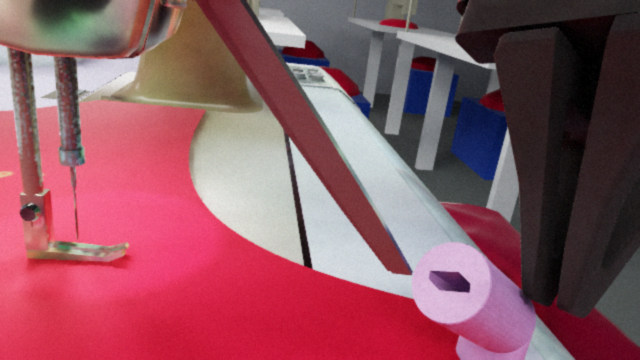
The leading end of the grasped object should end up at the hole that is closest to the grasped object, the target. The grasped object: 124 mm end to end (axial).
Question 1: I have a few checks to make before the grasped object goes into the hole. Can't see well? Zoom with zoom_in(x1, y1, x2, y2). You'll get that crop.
zoom_in(280, 150, 490, 360)
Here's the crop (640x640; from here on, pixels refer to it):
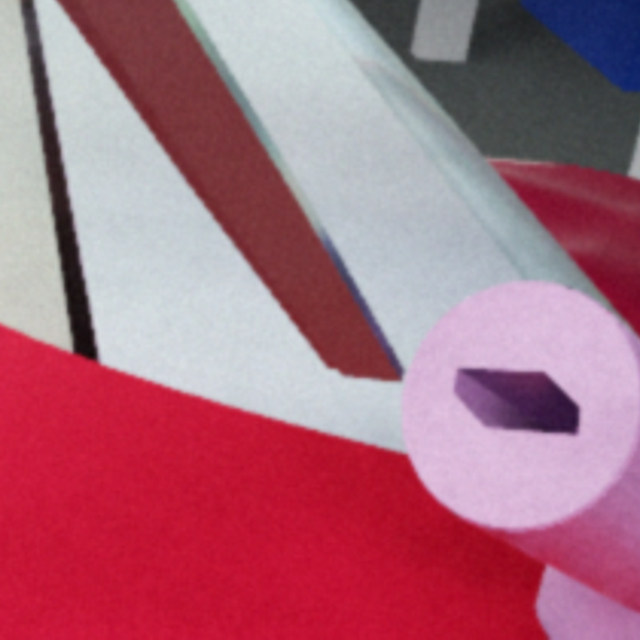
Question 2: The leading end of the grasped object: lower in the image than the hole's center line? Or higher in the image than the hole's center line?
lower
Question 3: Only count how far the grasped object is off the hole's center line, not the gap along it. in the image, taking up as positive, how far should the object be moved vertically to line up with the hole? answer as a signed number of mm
+4.3 mm
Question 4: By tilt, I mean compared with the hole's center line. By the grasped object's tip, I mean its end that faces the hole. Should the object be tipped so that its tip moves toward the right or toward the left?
Its tip should move toward the right.
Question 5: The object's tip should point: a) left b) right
b
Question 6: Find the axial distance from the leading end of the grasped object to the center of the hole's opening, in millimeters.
23.7 mm
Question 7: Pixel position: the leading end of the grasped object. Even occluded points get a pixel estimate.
(366, 371)
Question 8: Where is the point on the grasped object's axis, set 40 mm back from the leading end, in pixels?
(147, 42)
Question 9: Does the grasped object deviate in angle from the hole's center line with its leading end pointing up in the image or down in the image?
down
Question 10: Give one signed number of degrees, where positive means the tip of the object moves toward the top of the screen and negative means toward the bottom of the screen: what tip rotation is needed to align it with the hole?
10
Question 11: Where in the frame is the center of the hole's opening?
(514, 400)
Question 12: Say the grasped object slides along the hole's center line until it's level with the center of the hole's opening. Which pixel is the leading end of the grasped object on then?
(494, 452)
